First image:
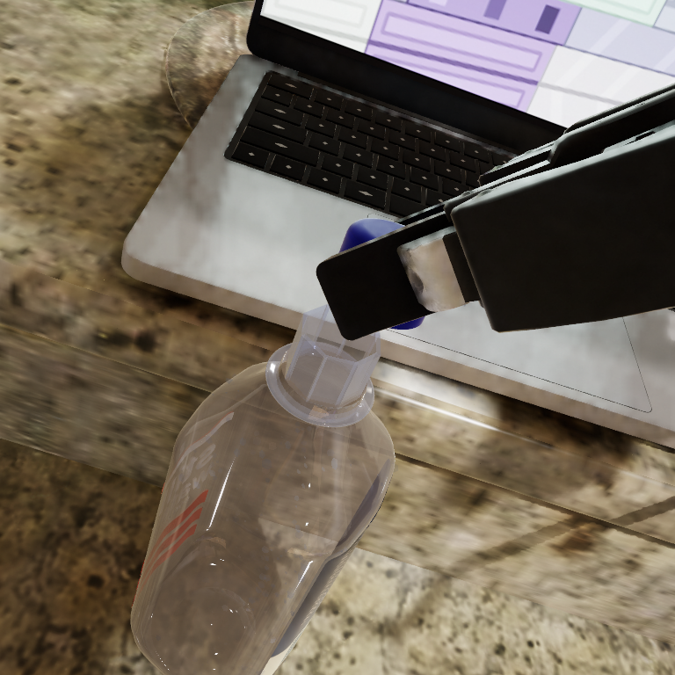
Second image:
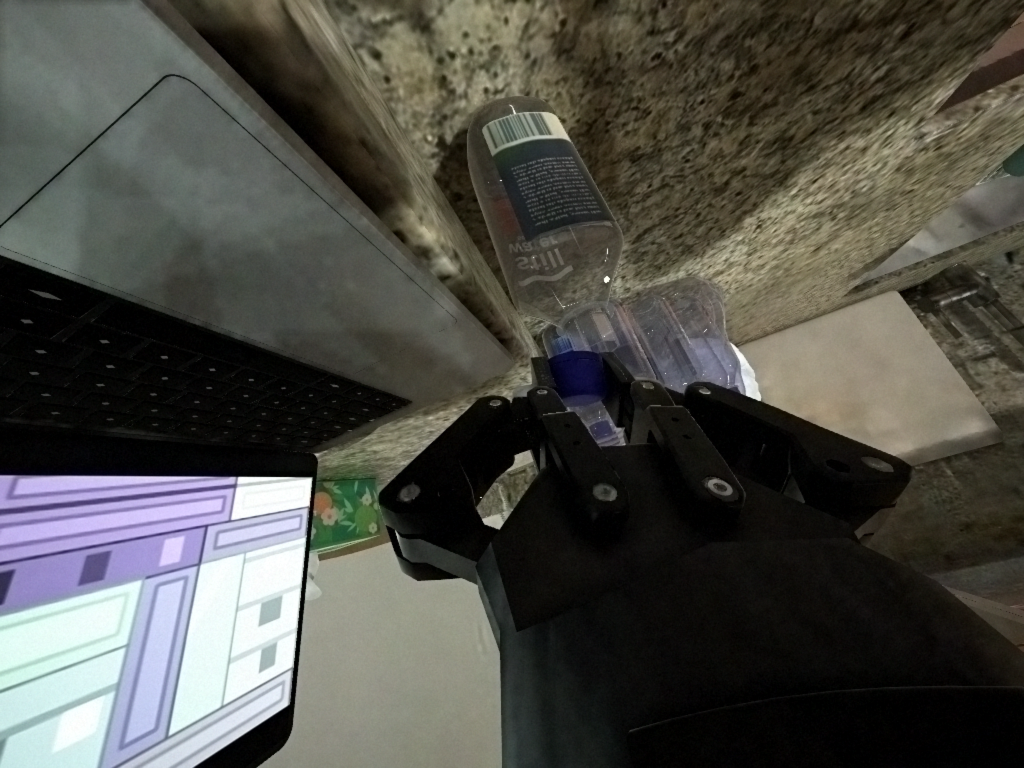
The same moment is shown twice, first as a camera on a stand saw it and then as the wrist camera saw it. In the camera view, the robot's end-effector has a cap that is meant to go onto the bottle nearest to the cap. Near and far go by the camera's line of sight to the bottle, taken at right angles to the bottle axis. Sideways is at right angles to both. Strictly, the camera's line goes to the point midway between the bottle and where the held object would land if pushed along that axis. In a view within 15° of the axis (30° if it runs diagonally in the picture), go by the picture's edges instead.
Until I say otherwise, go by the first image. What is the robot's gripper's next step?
Swing the cap's tail end 13° towards the camera, pivoting on its leading end. Shift the cap 0.0048 m left and 0.0153 m towards the camera. Then push it straight on.
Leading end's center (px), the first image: (375, 302)
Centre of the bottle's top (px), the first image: (341, 334)
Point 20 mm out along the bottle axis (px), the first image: (366, 277)
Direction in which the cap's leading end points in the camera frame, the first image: [-0.33, 0.83, 0.45]
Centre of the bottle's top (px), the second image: (598, 351)
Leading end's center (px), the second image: (572, 362)
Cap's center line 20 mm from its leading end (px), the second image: (577, 400)
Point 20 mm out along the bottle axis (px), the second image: (613, 385)
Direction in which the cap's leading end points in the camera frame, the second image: [-0.06, -0.95, 0.32]
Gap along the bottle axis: 0.0032 m
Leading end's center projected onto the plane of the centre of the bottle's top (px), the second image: (570, 357)
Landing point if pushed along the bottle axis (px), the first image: (371, 310)
